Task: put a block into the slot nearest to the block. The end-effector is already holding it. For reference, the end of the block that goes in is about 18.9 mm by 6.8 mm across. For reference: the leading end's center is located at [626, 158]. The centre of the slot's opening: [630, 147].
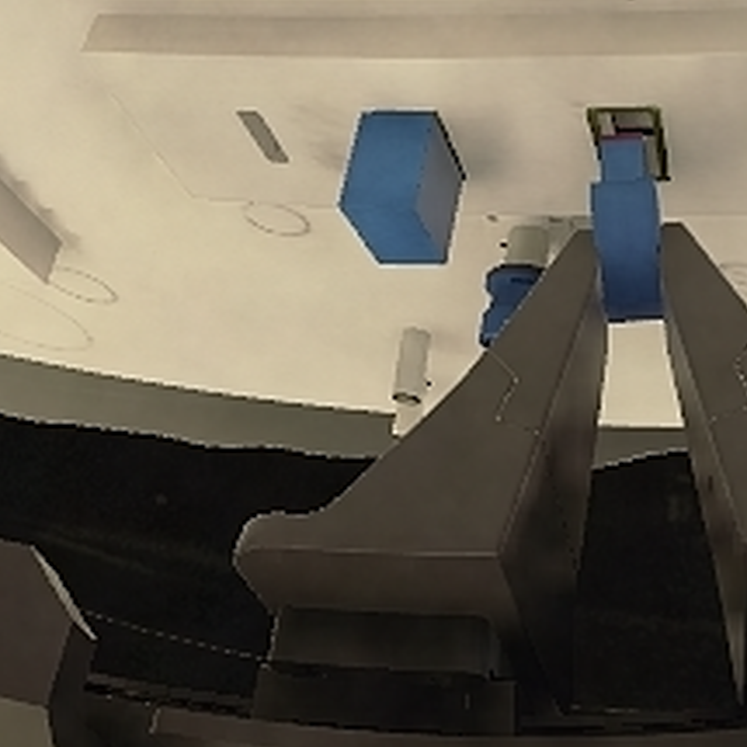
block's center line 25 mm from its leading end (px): [633, 304]
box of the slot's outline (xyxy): [596, 112, 661, 178]
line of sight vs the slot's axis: 59 deg
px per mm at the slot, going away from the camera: 3.1
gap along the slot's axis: 2 mm
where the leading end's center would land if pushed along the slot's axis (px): [627, 146]
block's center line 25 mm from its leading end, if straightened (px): [617, 299]

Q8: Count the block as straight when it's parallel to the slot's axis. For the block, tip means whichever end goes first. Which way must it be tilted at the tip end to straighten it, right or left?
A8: right

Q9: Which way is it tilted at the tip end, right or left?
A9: left

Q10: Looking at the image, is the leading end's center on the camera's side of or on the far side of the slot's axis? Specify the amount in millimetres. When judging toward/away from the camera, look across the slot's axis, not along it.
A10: 0 mm

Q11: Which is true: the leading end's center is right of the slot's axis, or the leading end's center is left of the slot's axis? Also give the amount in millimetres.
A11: 0 mm

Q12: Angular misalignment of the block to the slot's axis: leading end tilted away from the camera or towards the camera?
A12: towards

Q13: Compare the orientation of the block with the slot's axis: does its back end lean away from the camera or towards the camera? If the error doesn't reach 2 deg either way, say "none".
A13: away

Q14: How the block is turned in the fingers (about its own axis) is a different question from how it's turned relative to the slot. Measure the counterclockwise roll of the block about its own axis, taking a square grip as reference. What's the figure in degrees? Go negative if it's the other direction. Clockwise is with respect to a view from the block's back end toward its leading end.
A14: 1
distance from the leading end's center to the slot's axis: 0 mm
